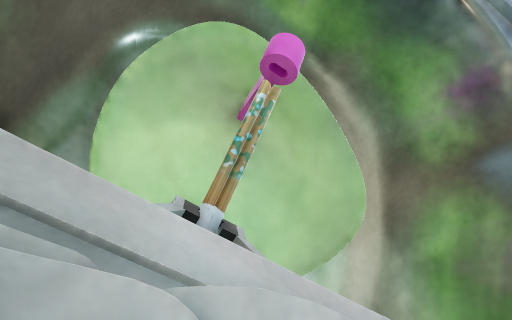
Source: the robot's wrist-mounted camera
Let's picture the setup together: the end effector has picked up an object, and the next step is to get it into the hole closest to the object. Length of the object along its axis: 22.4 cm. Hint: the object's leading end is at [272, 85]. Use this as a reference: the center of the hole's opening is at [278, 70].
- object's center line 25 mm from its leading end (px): [257, 115]
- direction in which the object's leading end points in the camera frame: [0.38, -0.84, 0.38]
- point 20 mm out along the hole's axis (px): [270, 89]
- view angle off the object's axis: 53.9°
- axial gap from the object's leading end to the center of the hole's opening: 22 mm
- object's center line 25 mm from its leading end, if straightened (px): [260, 112]
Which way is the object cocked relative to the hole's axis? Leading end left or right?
right
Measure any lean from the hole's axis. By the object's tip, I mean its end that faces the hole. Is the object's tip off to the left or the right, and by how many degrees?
The right, 2.4°
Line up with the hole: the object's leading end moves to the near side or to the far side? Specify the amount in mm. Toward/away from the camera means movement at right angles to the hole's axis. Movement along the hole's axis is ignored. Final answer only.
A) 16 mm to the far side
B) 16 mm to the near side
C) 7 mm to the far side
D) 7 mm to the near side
C
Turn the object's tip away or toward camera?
away
